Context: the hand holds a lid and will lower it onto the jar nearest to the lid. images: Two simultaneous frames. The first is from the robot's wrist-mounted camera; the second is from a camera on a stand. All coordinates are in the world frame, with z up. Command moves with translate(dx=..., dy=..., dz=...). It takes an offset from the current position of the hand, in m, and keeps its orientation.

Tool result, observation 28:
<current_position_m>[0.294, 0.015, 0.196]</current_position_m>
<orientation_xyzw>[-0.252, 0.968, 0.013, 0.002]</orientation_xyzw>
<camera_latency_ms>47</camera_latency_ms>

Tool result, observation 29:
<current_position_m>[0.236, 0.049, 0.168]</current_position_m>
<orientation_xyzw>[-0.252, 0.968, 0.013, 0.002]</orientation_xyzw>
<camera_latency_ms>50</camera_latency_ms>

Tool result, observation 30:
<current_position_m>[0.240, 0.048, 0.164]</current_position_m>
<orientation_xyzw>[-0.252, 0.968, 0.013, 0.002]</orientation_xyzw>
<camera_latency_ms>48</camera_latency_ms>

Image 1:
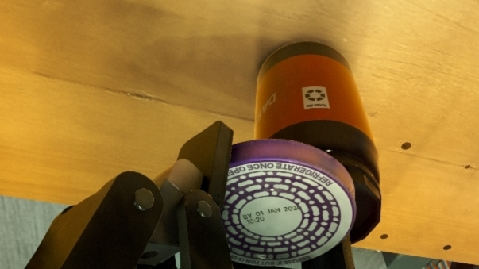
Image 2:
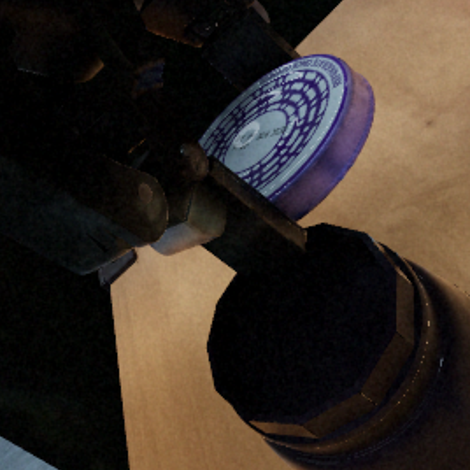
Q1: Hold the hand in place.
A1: translate(dx=0.000, dy=0.000, dz=0.000)
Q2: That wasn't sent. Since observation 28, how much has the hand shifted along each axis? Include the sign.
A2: [-0.054, 0.033, -0.032]
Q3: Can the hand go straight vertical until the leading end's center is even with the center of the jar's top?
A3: translate(dx=0.000, dy=0.000, dz=-0.019)
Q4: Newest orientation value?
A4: [-0.252, 0.968, 0.013, 0.002]
